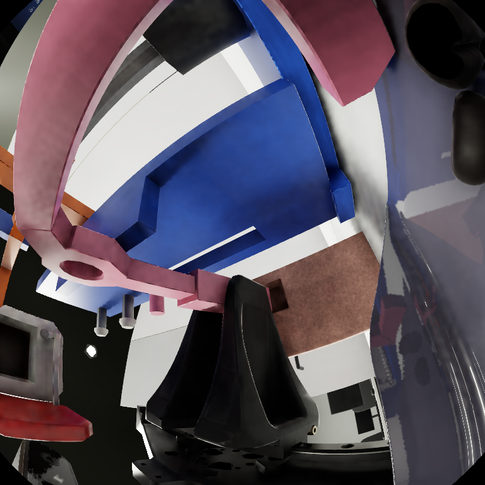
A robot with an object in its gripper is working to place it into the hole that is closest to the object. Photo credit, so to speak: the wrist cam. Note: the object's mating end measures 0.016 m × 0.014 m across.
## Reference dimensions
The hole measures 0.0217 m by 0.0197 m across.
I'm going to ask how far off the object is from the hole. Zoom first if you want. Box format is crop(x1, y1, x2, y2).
crop(150, 240, 290, 380)
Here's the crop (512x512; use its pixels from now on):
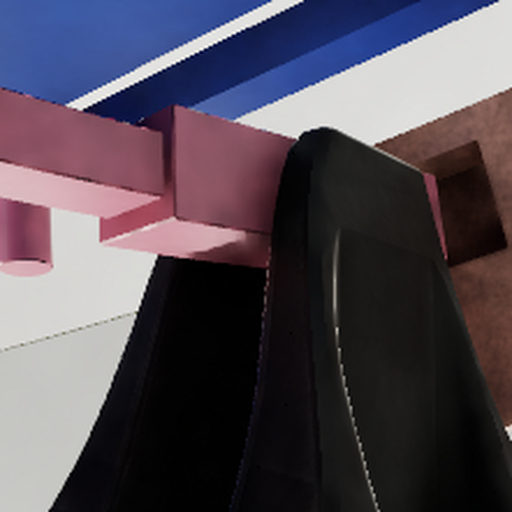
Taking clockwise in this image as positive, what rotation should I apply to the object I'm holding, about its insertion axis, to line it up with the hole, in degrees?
-7°
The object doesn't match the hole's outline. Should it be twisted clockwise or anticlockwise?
anticlockwise
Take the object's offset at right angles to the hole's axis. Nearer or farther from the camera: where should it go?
nearer
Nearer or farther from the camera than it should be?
farther
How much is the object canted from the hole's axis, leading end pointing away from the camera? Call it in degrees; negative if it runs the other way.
-10
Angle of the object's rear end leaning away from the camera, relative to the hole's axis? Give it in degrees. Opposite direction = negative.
+10
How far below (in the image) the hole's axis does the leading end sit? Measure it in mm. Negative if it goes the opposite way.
+4.4
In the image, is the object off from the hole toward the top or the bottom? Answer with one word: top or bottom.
bottom
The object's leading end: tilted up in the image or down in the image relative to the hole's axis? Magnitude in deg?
10° up
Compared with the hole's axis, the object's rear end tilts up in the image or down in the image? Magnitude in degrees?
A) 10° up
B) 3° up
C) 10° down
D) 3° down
C
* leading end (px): (402, 228)
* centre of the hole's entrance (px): (433, 214)
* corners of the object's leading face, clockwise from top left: (360, 200), (435, 174), (448, 259), (369, 279)
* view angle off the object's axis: 38°
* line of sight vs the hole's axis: 26°
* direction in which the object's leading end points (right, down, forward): [0.67, 0.30, 0.68]
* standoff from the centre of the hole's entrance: 4.8 mm
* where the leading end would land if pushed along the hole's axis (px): (414, 233)
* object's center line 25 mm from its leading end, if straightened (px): (326, 194)
